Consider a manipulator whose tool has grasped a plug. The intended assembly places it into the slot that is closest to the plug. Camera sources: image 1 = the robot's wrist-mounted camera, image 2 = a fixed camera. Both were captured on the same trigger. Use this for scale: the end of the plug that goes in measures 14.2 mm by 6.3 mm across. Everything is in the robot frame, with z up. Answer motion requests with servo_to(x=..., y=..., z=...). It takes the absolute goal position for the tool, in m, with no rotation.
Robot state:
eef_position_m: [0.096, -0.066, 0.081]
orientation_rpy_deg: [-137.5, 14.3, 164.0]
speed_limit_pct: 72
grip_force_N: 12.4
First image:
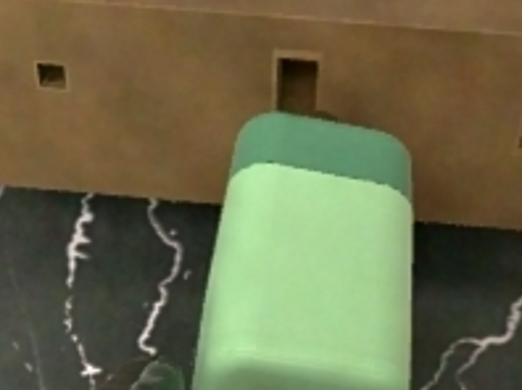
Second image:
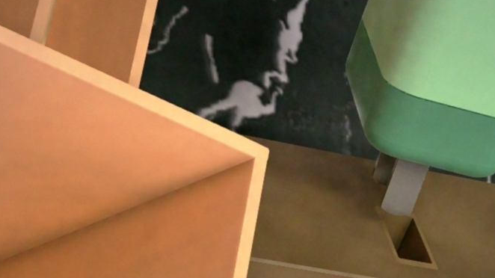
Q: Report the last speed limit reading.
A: 72%
